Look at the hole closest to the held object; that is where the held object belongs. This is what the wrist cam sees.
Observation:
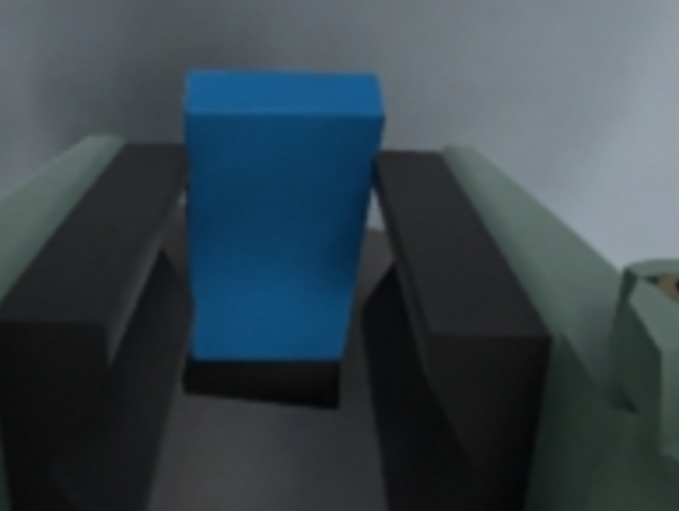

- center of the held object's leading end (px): [266, 339]
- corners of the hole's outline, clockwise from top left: [185, 341], [339, 358], [339, 410], [179, 393]
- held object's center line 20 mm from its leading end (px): [273, 244]
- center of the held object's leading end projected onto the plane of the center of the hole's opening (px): [263, 354]
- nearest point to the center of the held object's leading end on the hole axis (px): [264, 361]
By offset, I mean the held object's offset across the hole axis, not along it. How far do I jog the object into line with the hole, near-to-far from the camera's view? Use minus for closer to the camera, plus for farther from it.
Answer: -3.7 mm
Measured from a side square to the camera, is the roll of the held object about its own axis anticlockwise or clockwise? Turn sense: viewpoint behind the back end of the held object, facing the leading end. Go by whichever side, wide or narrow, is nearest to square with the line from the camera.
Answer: anticlockwise
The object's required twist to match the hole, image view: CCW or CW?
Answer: CW
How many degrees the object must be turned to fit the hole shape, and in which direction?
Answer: 4° clockwise
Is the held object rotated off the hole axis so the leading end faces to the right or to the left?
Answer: right
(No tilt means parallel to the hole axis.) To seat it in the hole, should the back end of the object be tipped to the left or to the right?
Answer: right
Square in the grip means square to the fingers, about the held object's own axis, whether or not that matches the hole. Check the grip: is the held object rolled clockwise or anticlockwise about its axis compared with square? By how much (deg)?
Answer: 4° anticlockwise
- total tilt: 5°
